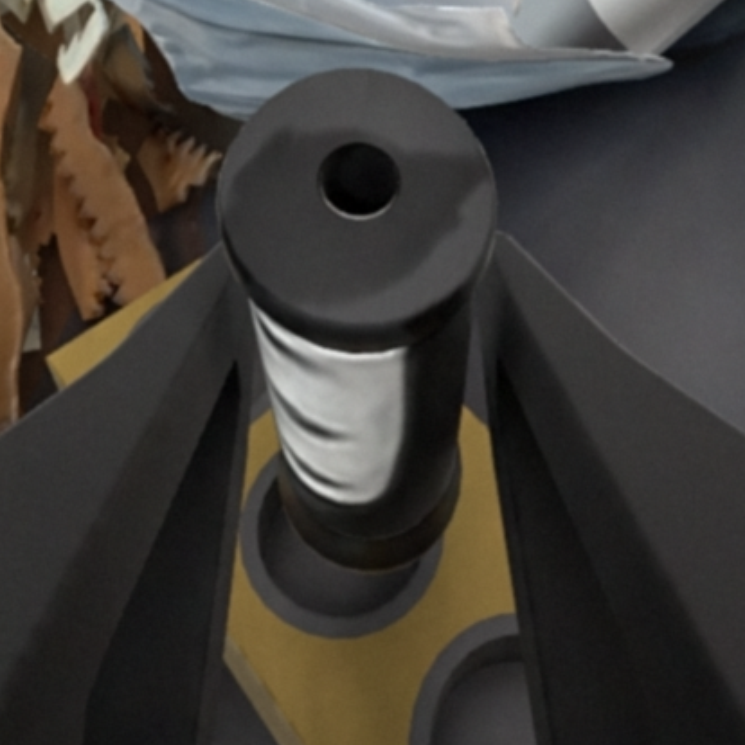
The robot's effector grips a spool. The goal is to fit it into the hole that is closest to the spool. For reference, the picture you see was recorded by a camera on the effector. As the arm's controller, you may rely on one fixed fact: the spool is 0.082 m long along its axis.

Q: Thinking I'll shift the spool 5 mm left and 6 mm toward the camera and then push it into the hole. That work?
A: No. That move goes the wrong way. Swing the spool's tail end 8 degrees away from the camera, pivoting on its leading end. Move the spool 5 mm left and 6 mm away from the camera. Then guide it straight in.
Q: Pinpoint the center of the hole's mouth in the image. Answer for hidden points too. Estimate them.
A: [342, 521]
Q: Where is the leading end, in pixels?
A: [370, 473]
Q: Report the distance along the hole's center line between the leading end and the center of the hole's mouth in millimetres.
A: 31 mm
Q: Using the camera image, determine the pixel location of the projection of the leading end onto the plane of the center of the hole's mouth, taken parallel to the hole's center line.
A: [371, 555]
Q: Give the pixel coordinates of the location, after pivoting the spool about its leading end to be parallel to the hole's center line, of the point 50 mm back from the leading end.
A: [366, 282]
